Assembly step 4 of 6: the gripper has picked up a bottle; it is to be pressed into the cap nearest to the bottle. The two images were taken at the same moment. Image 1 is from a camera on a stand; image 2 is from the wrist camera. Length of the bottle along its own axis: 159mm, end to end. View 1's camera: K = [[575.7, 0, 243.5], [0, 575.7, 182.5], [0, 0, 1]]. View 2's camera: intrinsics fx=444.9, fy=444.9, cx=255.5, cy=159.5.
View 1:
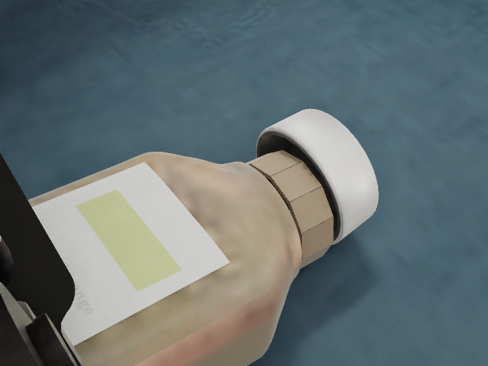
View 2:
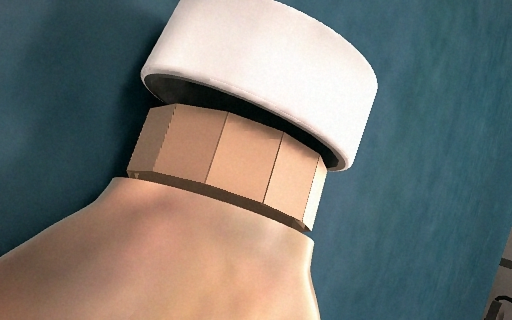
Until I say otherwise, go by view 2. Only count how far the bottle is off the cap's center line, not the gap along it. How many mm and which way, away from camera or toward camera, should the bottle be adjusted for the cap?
3.8 mm toward the camera.

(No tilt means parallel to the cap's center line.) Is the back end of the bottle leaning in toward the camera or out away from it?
toward

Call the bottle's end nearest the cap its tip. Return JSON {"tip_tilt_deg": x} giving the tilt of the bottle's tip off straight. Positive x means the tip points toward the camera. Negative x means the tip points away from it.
{"tip_tilt_deg": -7}

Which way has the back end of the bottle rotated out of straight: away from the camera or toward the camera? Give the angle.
Toward the camera, 7°

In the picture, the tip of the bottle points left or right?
left
